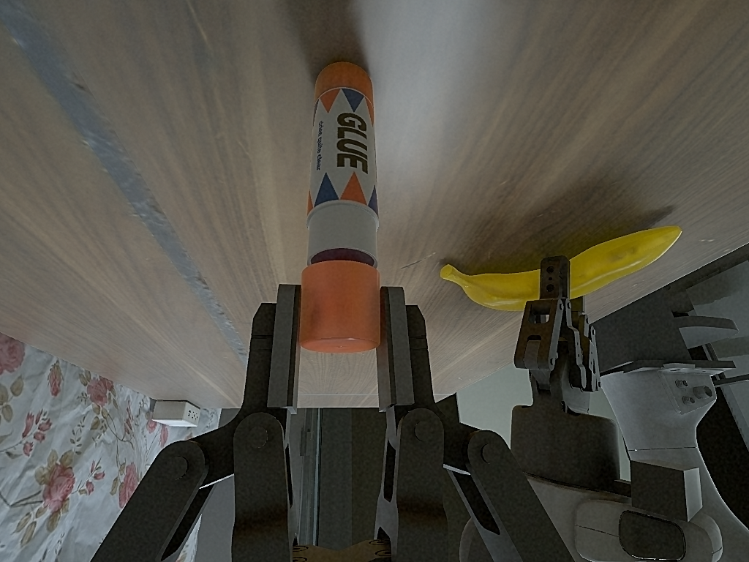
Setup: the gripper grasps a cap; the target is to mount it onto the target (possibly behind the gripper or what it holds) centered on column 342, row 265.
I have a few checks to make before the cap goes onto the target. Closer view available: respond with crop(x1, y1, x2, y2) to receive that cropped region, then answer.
crop(240, 210, 420, 390)
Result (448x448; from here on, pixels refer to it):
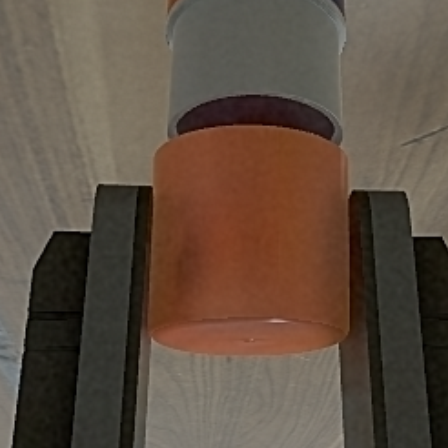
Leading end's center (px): (251,163)
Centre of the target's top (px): (255,138)
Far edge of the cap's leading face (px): (251,195)
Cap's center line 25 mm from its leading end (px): (249,341)
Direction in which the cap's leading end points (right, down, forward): [-0.02, -0.94, 0.35]
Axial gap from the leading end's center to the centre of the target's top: 4 mm
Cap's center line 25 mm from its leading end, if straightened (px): (249,336)
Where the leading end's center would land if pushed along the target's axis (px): (252,139)
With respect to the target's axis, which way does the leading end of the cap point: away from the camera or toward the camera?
Toward
